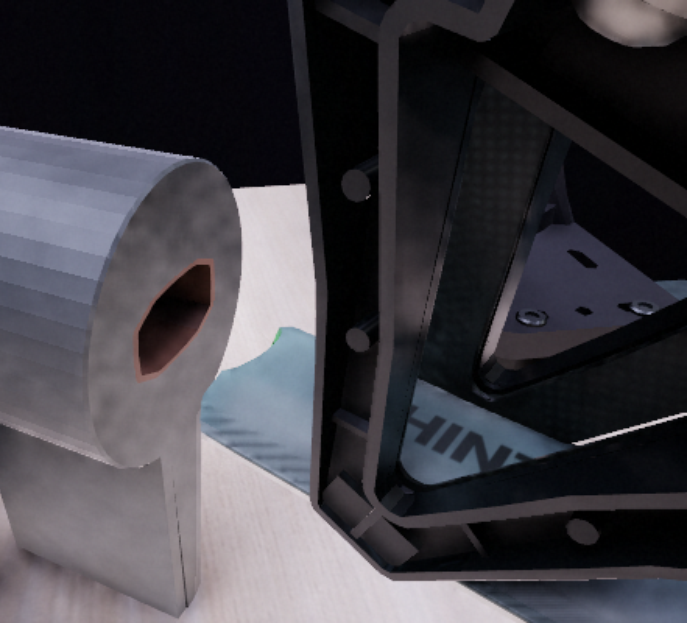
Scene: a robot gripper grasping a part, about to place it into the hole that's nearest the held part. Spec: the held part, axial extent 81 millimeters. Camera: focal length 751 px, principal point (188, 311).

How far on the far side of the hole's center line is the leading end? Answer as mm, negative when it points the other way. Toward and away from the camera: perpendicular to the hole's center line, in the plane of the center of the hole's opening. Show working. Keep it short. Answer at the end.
Leading end at (249, 380), hole at (177, 317)
Gap along the axis ≈ 20.1 mm
Pushed straight in, it lands at (137, 347)
Its miss has a component of 30.2 px towards the camera
Scale that way ≈ 2.6 px/mm
Offset = 30.2 / 2.6 = 11.6 mm
So: -11.6

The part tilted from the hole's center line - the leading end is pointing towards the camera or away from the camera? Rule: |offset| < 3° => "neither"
Away

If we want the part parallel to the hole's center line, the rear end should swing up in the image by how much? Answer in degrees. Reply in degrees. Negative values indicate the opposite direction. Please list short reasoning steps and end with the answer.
Leading end at (249, 380)
50 mm back along its center line: (597, 551)
If it were straight, that would be at (616, 486)
The difference has a component of 63.6 px down in the image
At about 8.33 px/mm, that's 63.6 / 8.33 = 7.6 mm
Its rear end leans asin(7.6 / 50) = 9° that way, so its leading end points up in the image
So: 9

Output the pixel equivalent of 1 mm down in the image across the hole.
5.6
